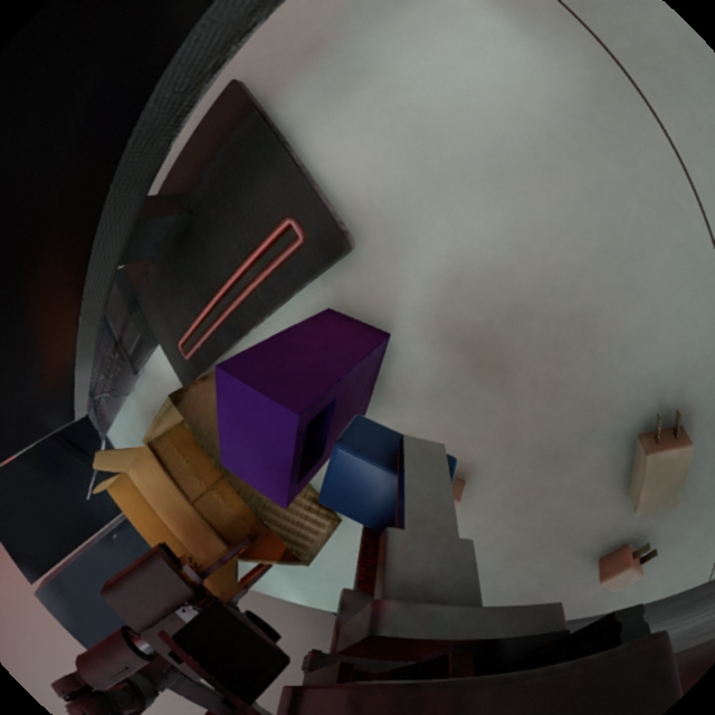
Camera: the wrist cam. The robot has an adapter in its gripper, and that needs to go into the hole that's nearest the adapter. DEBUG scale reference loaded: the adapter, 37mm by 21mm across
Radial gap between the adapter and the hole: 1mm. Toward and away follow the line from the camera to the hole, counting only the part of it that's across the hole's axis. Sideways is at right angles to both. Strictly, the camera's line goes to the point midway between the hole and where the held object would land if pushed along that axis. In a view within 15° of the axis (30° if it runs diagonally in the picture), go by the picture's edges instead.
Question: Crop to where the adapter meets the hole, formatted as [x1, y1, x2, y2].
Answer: [250, 340, 440, 530]
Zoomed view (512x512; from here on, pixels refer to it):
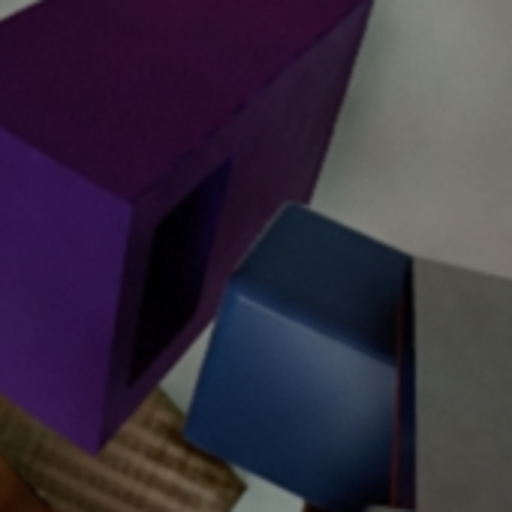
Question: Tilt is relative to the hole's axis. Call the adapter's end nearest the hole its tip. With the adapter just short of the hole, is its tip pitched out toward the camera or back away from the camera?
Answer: Out toward the camera
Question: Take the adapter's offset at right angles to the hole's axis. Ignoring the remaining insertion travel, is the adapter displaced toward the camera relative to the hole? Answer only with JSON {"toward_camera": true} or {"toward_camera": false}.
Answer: {"toward_camera": true}
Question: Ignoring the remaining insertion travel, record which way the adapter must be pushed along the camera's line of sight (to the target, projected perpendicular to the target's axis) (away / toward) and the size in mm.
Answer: Away, 7.9 mm
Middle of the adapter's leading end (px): [224, 319]
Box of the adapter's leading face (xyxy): [173, 195, 279, 431]
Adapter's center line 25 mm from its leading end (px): [379, 394]
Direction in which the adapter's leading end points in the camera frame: [-0.89, -0.39, 0.23]
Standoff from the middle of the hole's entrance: 11.5 mm
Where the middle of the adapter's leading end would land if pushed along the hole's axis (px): [158, 282]
